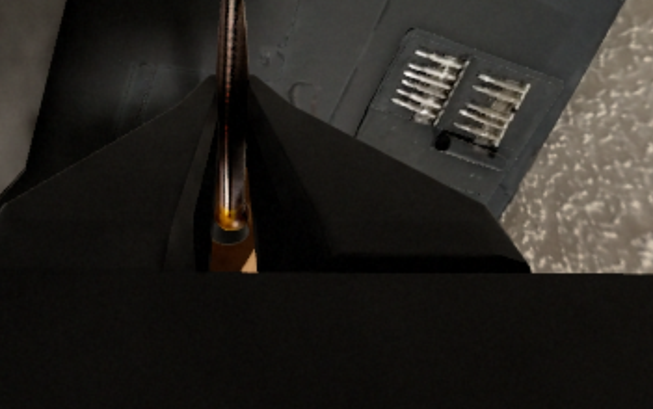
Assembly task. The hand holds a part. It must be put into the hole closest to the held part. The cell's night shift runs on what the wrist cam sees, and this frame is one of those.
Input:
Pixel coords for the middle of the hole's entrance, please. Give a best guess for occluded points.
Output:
(228, 230)
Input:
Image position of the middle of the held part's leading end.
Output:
(232, 216)
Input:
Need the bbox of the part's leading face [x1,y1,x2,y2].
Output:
[214, 202, 249, 232]
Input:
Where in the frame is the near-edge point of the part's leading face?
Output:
(232, 232)
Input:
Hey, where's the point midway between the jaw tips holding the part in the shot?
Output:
(232, 92)
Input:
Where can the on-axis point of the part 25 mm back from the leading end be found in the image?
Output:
(232, 171)
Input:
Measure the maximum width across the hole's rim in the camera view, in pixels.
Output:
38
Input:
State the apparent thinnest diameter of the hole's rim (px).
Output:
25
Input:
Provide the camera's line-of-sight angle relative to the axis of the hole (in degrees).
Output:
52.9
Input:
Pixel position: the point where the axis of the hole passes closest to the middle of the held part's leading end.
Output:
(227, 219)
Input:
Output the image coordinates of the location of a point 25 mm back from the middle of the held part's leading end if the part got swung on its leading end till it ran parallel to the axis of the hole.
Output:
(231, 157)
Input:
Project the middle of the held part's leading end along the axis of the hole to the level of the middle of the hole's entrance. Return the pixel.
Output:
(232, 227)
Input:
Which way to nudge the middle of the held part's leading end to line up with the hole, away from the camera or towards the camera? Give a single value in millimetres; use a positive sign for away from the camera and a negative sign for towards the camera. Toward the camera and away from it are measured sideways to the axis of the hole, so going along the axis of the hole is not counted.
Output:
-1.7
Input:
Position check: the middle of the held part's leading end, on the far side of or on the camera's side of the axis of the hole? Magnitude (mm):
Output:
1.7 mm to the far side
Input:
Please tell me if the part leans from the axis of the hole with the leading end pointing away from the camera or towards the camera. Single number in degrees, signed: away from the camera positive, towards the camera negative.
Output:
+19.2
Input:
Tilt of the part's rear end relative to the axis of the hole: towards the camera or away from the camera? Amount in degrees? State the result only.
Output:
19.2 deg towards
